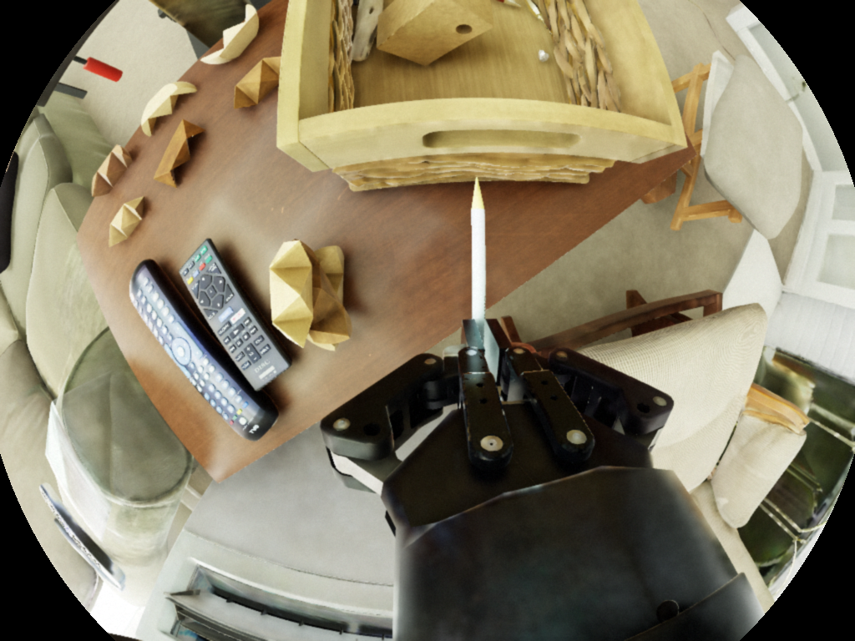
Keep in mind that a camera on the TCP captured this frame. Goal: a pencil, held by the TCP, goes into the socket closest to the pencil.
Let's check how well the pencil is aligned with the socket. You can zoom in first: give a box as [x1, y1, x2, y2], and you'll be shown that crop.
[350, 0, 610, 260]
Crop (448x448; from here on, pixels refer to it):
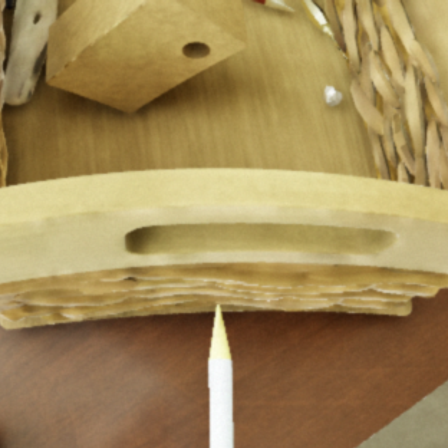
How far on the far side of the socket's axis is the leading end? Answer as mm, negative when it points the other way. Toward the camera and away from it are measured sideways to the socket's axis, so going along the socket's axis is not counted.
0.4
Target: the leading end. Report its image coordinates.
(218, 304)
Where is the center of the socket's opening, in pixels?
(196, 50)
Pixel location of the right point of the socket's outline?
(210, 49)
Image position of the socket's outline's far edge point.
(197, 58)
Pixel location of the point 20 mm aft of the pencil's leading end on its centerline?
(220, 363)
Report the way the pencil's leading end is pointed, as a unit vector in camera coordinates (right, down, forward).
[-0.02, -0.98, -0.20]
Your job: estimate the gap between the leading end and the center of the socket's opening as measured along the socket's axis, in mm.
110.7
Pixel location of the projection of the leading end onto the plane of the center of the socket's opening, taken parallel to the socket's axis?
(201, 50)
